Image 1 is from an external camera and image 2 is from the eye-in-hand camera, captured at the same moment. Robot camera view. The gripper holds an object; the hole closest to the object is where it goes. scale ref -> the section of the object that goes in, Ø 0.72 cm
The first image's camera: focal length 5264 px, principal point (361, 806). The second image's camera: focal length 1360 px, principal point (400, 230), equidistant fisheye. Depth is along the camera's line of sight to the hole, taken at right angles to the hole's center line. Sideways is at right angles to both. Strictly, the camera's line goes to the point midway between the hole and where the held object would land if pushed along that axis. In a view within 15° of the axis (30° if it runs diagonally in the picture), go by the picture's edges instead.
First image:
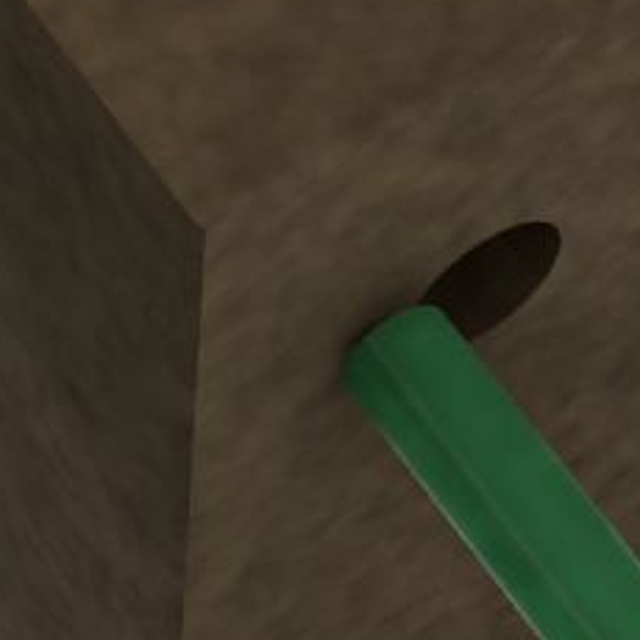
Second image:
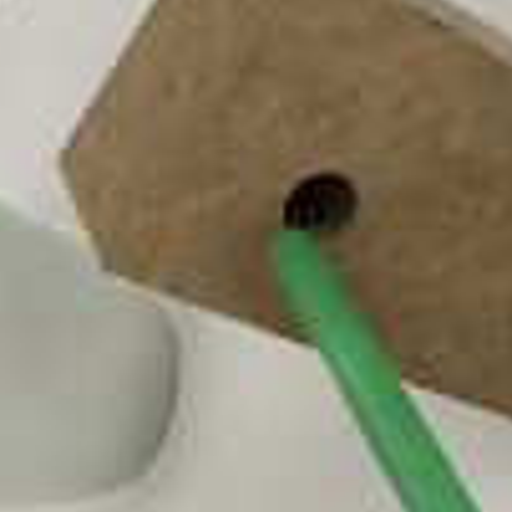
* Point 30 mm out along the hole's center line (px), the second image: (410, 330)
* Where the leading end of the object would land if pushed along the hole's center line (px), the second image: (290, 246)
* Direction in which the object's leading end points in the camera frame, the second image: [-0.37, -0.52, 0.78]
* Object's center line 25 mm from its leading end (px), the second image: (352, 354)
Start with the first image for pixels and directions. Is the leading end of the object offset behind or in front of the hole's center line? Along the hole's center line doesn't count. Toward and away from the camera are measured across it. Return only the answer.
In front
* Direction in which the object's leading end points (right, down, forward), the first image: [-0.55, -0.74, 0.40]
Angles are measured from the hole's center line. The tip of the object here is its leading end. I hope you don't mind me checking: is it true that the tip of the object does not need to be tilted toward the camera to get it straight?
No
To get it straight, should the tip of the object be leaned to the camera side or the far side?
Lean it 3° to the camera side.
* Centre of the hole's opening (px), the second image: (320, 207)
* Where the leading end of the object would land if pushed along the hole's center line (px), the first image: (385, 337)
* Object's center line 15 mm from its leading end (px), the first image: (534, 529)
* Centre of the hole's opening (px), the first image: (484, 287)
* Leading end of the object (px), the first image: (394, 349)
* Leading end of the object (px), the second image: (292, 250)
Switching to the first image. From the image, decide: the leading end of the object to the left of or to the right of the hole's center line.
Left
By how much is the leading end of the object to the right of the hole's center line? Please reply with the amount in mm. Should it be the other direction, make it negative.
-6.5
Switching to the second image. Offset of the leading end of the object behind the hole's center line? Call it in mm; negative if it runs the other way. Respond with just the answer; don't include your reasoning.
2.7
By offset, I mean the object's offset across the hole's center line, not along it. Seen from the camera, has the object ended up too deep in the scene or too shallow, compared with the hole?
Too deep
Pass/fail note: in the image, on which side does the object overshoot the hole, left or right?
Left
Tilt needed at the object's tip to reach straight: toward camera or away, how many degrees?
Toward, 2°
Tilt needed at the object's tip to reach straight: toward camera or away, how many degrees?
Toward, 2°
